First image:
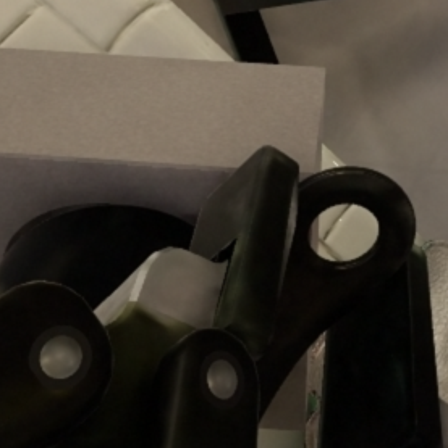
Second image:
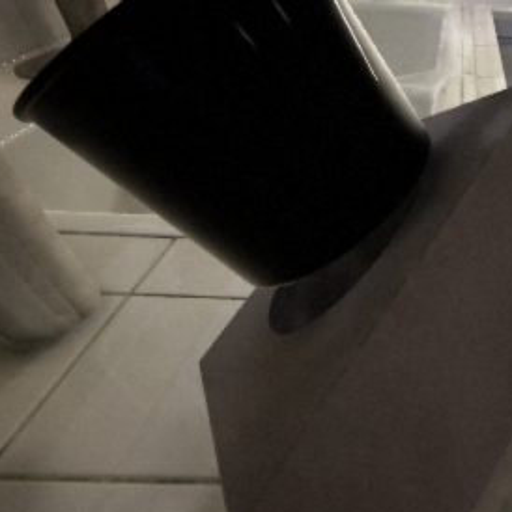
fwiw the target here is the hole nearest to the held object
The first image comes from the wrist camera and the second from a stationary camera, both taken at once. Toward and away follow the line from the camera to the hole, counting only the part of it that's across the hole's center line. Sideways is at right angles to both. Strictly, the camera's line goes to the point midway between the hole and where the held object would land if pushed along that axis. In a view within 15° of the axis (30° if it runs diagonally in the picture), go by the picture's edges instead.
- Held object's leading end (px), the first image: (123, 300)
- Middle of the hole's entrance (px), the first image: (124, 294)
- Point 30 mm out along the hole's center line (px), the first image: (85, 392)
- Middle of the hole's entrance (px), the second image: (343, 232)
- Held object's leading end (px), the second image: (340, 205)
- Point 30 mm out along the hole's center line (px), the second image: (261, 170)
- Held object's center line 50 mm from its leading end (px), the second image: (207, 57)
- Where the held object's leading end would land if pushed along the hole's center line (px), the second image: (357, 218)
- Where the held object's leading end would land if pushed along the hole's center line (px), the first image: (131, 281)
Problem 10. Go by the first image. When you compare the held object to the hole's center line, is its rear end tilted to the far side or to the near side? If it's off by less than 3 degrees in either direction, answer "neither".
Near side
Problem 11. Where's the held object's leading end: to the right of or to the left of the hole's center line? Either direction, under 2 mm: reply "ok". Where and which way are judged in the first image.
ok
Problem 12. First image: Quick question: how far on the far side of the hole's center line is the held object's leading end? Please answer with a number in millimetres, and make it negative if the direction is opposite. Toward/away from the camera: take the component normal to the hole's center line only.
-6.5
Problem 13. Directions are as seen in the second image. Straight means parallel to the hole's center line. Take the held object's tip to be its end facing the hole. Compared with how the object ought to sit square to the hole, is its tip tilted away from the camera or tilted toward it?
Away from the camera
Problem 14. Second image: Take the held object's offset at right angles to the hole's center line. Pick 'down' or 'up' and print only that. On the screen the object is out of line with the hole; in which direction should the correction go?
down
